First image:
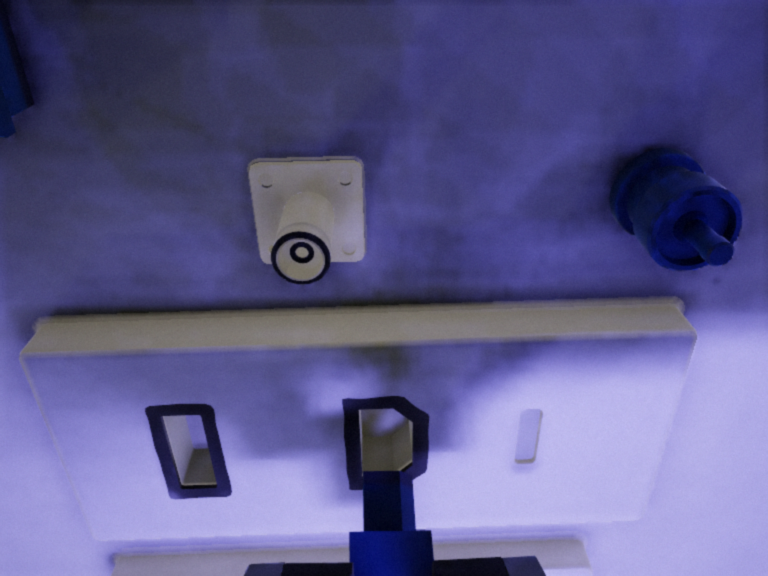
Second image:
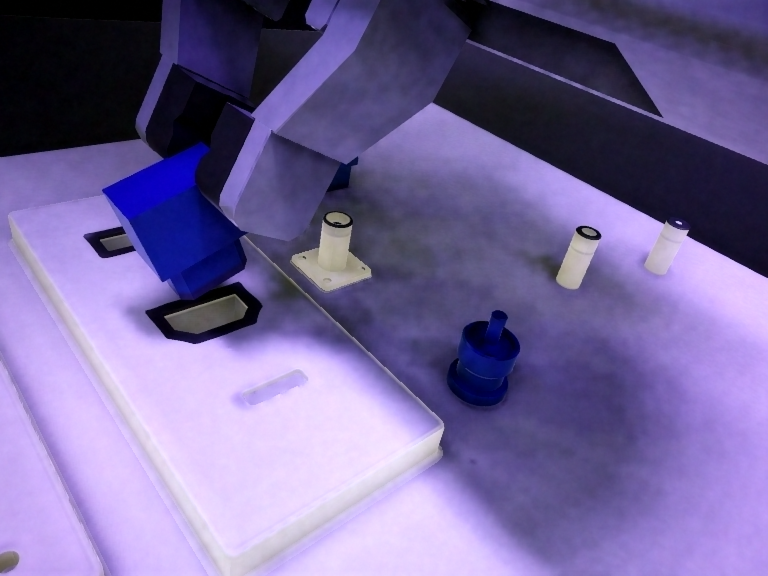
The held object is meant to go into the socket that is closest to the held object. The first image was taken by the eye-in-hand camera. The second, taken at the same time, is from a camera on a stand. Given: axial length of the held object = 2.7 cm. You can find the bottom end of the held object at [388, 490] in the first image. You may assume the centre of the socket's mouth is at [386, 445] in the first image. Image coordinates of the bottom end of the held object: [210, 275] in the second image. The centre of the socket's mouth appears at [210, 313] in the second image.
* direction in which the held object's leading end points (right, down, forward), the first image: [-0.03, -0.77, 0.64]
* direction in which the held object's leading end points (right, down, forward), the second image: [0.09, 0.66, 0.74]
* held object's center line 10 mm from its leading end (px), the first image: [390, 549]
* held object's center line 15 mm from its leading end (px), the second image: [188, 224]
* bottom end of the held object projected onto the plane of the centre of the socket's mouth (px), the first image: [386, 444]
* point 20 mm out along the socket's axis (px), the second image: [209, 240]
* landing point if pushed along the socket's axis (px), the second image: [210, 313]
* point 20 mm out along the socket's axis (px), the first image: [390, 536]
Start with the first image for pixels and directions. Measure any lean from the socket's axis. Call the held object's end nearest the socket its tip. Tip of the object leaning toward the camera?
Yes
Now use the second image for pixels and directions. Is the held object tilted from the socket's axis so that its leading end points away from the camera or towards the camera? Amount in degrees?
9° away
